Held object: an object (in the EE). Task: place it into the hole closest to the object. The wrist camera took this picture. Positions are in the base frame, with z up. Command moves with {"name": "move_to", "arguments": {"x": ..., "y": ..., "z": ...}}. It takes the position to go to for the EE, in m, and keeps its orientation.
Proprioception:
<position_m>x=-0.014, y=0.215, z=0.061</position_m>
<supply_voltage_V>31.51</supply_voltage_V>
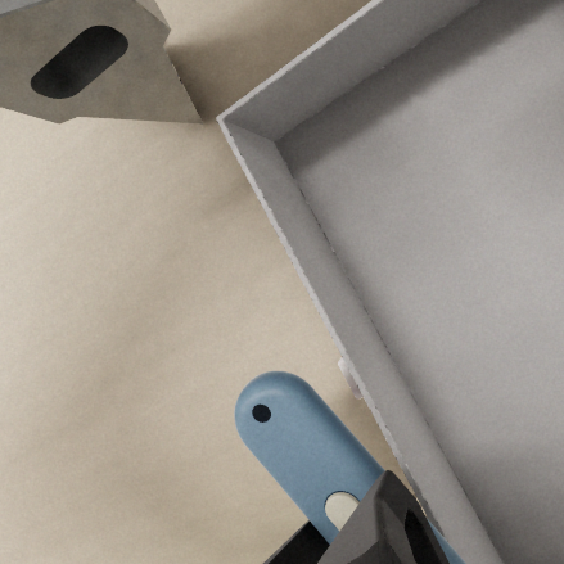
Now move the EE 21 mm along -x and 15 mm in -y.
{"name": "move_to", "arguments": {"x": -0.035, "y": 0.200, "z": 0.061}}
